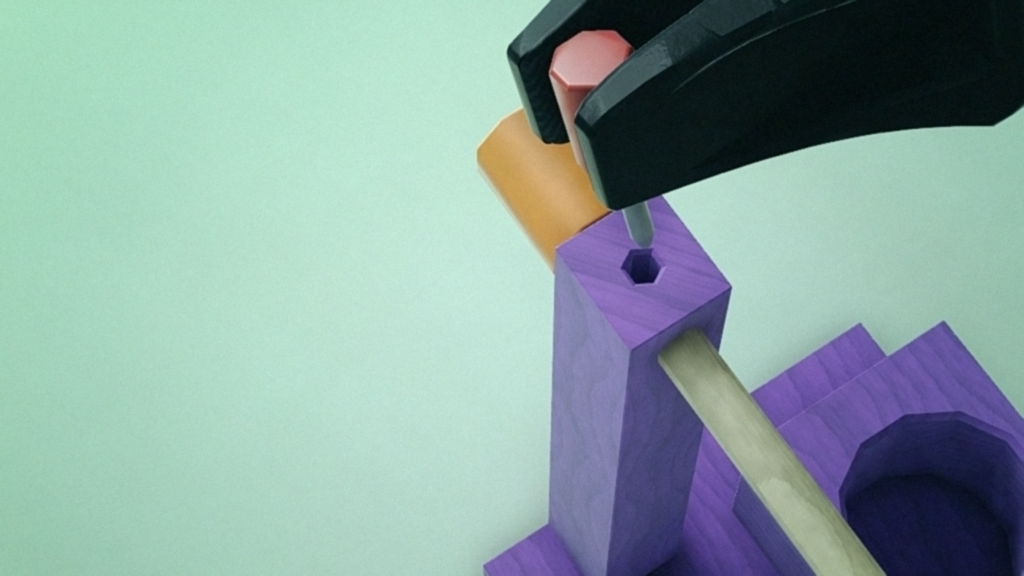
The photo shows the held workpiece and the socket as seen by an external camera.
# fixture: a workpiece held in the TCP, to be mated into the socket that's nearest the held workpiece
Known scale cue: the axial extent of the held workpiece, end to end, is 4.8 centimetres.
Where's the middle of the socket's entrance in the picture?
[643, 267]
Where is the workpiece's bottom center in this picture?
[645, 244]
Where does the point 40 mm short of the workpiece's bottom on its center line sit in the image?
[600, 90]
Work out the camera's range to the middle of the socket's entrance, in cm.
41.3 cm
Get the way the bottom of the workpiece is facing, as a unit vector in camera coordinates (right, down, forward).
[0.23, 0.60, 0.76]
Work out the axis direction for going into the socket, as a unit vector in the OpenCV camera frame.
[0.01, 0.39, 0.92]
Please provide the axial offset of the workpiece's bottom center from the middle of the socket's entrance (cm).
0.95 cm
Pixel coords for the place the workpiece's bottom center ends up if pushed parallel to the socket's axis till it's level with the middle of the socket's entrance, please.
[643, 266]
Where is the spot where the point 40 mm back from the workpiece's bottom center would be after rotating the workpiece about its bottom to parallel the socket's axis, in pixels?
[657, 140]
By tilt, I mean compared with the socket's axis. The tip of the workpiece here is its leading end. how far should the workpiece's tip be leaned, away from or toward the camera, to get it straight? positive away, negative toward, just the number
+14°
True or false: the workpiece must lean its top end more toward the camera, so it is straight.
True
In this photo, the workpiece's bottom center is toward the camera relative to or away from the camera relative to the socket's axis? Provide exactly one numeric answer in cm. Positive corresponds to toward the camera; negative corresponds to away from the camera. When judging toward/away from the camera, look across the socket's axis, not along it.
-0.02
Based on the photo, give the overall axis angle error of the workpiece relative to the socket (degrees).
20°
